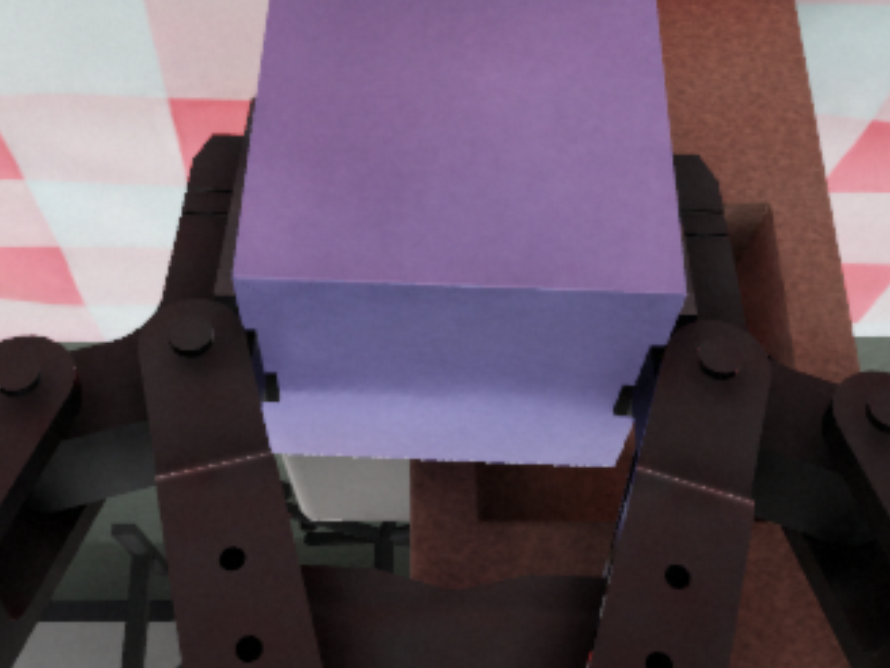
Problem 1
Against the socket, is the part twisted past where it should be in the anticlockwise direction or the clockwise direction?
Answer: clockwise
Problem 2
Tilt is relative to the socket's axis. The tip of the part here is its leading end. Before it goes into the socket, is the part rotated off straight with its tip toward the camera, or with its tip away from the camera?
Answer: It's rotated with its tip toward the camera.
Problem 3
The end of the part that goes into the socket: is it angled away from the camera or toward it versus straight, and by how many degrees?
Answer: Toward the camera, 6.2°
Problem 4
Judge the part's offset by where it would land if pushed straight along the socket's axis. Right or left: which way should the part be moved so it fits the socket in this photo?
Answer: right
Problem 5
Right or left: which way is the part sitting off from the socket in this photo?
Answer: left
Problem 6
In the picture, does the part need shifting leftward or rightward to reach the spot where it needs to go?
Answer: It needs shifting rightward.
